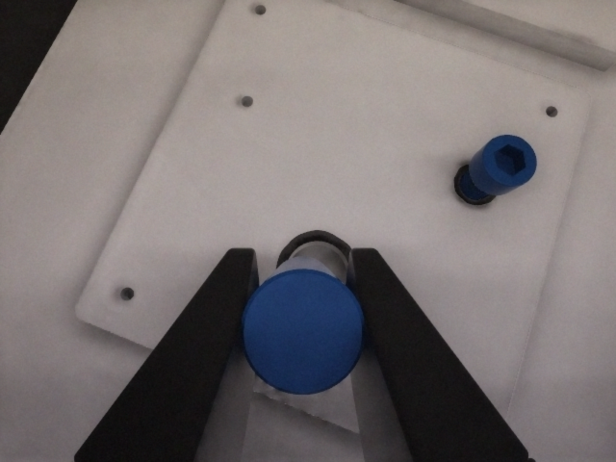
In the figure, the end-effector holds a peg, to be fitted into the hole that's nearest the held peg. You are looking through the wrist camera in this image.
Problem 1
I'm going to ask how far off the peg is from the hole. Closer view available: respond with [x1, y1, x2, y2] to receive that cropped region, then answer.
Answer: [190, 170, 380, 360]
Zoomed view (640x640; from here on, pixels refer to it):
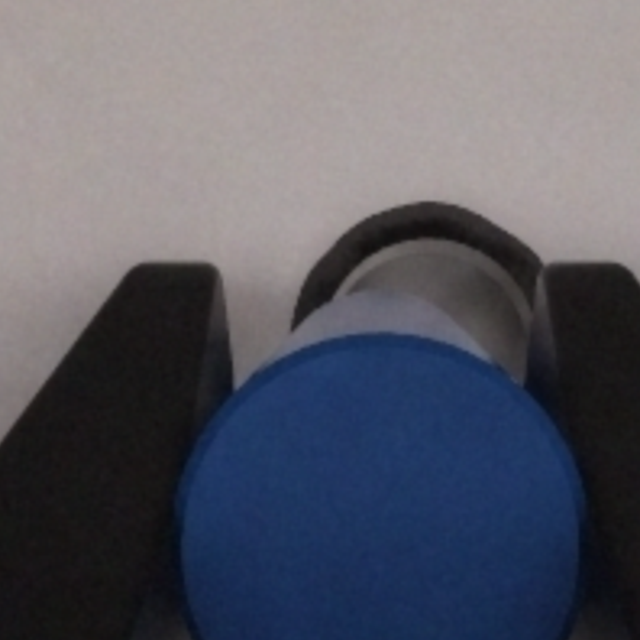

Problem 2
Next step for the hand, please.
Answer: Tilt the peg's top 9 deg up in the image, pivoting on its leading end. Shift the peg 4 mm right and 4 mm up in the image. Then slide it straight in.

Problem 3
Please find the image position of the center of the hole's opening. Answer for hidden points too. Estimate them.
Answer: (430, 345)

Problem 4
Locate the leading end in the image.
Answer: (378, 396)

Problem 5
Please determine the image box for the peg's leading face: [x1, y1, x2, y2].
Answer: [272, 289, 485, 504]

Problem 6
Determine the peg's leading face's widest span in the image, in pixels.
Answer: 215

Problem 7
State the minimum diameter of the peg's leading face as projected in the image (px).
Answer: 211

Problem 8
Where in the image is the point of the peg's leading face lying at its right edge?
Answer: (485, 396)

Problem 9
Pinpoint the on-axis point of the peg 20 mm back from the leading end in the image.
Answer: (379, 434)

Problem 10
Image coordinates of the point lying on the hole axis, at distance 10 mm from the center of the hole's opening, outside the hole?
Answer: (435, 332)

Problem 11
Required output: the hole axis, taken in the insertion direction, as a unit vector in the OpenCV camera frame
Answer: [-0.01, 0.19, 0.98]

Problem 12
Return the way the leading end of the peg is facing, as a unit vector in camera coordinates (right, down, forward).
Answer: [-0.02, 0.03, 1.00]

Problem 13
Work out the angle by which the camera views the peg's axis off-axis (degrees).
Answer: 6

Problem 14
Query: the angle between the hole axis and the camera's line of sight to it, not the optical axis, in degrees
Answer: 5

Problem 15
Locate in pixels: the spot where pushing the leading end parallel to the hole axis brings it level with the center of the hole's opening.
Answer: (379, 399)

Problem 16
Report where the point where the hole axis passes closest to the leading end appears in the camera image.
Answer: (432, 340)

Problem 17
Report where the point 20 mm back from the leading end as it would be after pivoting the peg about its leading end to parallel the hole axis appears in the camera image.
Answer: (378, 380)
